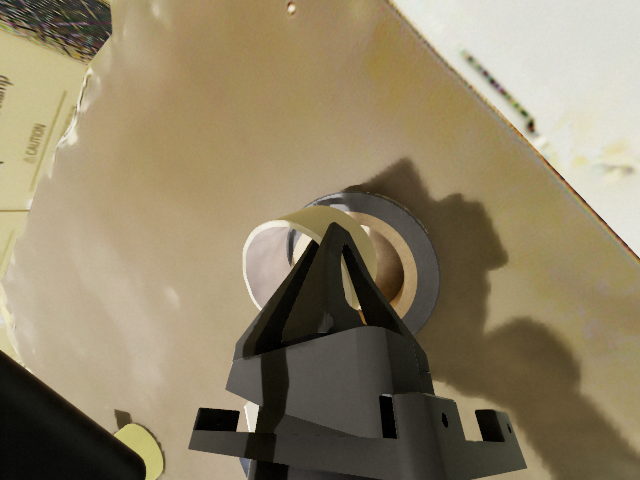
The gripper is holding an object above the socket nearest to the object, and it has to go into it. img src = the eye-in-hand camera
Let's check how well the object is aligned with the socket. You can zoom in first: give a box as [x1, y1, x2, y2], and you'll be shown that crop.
[240, 160, 470, 390]
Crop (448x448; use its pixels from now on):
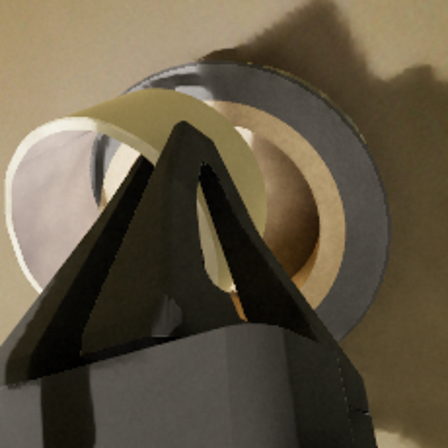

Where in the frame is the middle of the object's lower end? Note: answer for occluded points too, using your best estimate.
[166, 191]

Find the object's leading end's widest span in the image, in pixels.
209 px

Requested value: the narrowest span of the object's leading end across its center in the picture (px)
168 px

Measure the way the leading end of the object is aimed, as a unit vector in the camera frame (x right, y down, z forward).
[0.50, -0.30, 0.81]

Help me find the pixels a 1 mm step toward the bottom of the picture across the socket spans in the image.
2.2

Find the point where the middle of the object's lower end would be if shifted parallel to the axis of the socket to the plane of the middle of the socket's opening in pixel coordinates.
[176, 183]

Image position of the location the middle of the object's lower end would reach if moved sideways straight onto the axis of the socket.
[203, 235]

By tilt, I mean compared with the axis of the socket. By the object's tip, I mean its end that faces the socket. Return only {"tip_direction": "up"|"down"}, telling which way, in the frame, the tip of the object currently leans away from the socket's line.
{"tip_direction": "up"}

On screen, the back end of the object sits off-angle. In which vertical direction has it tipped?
Down

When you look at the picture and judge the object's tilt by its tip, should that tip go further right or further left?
The tip should go further left.

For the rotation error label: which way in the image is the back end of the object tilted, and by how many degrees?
Left, 10°

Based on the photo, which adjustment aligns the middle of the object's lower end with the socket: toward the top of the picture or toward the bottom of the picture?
down

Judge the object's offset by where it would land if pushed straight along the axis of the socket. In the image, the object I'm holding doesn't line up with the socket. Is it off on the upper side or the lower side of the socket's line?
upper
